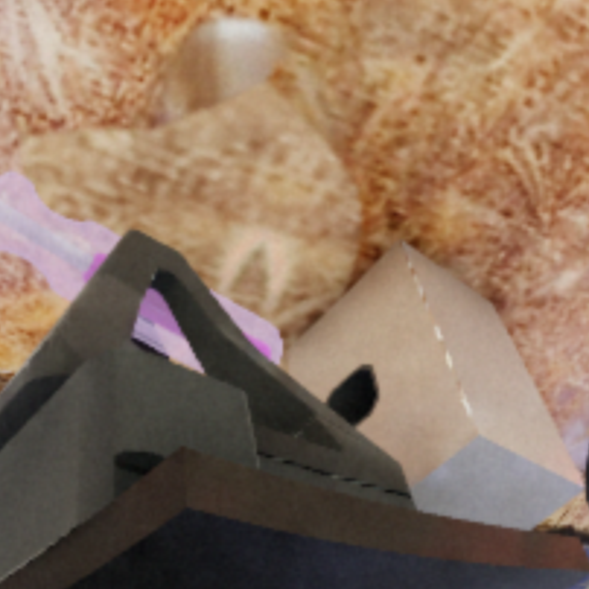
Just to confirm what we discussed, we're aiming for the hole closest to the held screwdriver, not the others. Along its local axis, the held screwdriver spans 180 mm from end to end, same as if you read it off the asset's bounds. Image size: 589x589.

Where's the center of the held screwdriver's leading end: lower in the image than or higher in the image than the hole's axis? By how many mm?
2 mm lower
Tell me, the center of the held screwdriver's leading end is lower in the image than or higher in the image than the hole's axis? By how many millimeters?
2 mm lower
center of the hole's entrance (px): (350, 401)
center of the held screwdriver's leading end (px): (267, 363)
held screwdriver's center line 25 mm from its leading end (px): (184, 319)
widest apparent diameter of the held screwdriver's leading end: 61 px
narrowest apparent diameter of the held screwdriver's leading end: 29 px
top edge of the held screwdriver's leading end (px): (282, 337)
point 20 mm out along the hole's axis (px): (294, 370)
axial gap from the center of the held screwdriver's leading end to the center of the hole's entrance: 28 mm
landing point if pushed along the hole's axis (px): (349, 408)
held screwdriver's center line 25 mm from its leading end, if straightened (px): (185, 316)
